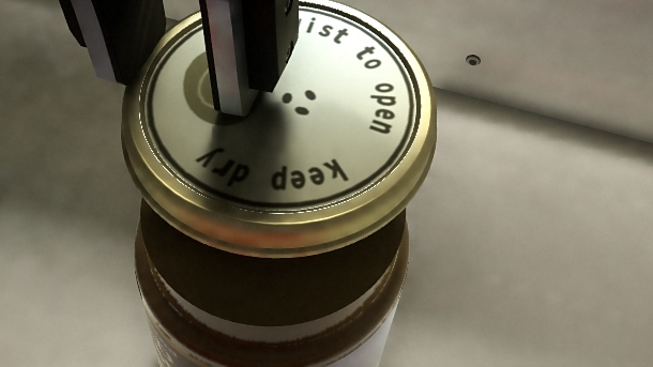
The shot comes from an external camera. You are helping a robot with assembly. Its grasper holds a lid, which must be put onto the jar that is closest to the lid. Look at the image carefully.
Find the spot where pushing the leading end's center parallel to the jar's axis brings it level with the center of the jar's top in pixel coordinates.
(281, 173)

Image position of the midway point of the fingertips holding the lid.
(187, 70)

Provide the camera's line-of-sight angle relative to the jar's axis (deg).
33°

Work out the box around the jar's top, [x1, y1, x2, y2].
[140, 99, 407, 326]

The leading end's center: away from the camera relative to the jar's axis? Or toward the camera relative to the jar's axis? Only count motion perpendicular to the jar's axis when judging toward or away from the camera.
Away

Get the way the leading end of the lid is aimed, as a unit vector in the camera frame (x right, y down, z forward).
[-0.10, 0.69, 0.71]

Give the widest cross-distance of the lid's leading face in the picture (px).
314 px

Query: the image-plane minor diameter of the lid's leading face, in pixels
244 px

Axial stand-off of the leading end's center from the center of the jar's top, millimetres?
22.8 mm

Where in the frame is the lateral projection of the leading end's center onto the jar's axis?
(278, 142)

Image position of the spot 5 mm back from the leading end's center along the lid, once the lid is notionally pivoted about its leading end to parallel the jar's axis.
(283, 103)

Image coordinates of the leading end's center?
(283, 117)

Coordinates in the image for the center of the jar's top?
(276, 197)
